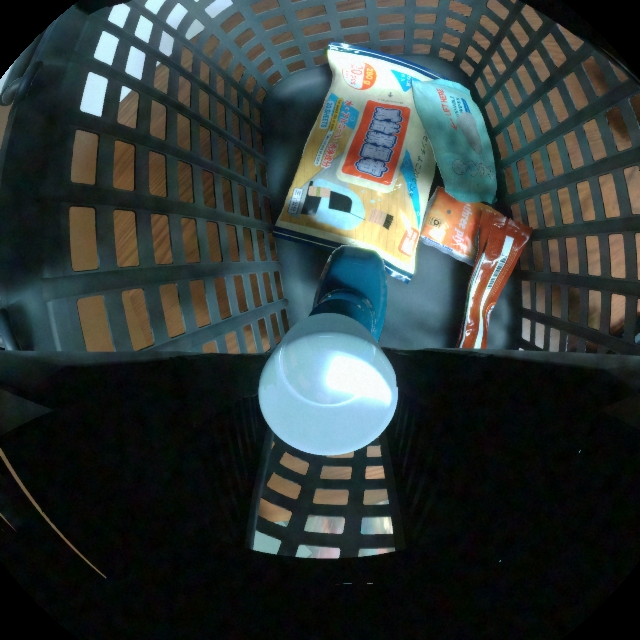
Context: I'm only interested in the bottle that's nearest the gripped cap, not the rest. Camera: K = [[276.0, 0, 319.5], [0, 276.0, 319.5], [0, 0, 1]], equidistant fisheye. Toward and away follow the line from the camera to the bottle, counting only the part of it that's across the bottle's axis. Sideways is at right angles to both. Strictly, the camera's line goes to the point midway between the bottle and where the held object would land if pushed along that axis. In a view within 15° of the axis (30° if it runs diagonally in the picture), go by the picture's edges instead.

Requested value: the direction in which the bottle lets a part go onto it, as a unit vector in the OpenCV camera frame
[0.19, -0.19, 0.96]
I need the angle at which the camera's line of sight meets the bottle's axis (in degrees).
16 deg
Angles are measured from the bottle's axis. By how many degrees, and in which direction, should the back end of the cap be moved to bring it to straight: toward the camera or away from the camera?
5°, away from the camera
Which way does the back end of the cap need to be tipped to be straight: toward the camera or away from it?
The back end needs to be tipped away from the camera.
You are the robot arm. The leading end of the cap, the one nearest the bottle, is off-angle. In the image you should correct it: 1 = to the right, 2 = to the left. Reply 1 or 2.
1
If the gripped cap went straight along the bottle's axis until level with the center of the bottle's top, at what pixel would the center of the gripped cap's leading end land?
(336, 346)
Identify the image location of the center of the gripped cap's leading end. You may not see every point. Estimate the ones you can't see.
(328, 363)
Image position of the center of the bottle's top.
(337, 332)
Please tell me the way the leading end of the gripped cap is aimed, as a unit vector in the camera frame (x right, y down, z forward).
[0.03, -0.19, 0.98]
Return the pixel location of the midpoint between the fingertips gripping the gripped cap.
(327, 376)
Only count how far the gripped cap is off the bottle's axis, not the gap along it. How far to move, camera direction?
5 mm toward the camera.
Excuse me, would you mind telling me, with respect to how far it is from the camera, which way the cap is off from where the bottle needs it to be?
Too far from the camera
